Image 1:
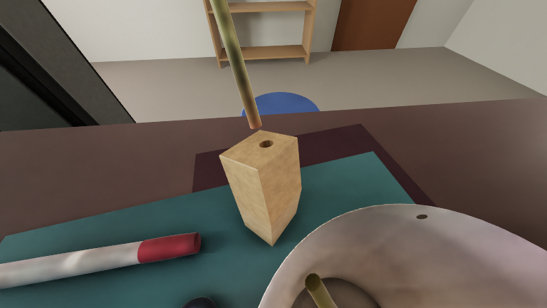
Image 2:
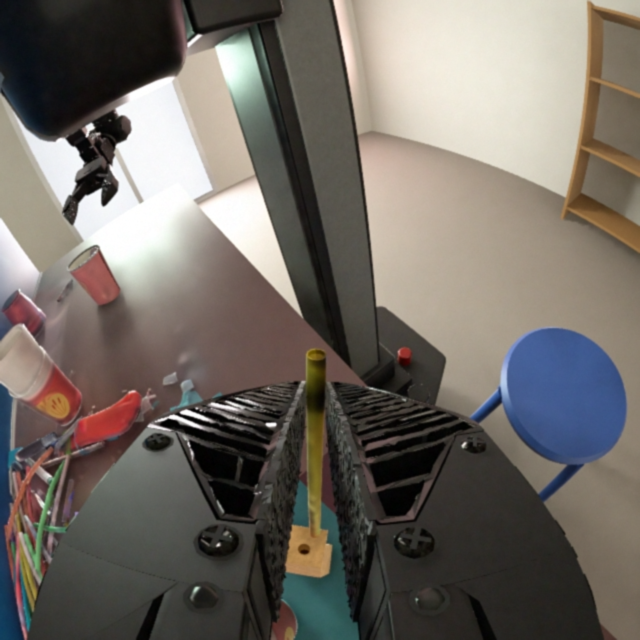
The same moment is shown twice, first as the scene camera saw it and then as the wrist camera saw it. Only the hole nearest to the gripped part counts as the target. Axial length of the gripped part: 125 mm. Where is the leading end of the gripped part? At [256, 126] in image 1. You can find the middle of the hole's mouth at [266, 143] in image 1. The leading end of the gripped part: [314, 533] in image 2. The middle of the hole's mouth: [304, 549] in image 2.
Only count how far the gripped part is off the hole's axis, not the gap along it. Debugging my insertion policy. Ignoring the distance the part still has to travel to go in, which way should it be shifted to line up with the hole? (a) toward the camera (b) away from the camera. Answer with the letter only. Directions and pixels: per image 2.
a
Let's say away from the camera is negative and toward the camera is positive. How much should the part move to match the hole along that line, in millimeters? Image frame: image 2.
+8 mm
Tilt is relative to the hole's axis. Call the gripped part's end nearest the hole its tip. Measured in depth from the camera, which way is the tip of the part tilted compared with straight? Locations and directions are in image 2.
Toward the camera
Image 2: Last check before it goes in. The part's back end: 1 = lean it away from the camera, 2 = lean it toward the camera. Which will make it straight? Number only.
2
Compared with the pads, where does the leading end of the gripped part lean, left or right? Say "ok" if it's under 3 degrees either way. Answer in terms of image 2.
ok
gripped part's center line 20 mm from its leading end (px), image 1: [244, 85]
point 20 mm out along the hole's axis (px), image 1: [258, 101]
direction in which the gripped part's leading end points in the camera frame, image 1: [0.23, 0.85, 0.48]
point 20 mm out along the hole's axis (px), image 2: [303, 539]
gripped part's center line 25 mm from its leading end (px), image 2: [314, 515]
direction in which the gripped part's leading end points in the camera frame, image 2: [-0.02, 0.88, 0.47]
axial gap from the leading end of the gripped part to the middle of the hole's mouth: 6 mm
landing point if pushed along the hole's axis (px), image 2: [314, 536]
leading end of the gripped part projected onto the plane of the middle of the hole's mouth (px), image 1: [258, 136]
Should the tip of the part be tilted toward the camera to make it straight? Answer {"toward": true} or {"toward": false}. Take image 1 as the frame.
{"toward": false}
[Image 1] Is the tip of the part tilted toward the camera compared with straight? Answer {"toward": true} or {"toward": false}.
{"toward": true}
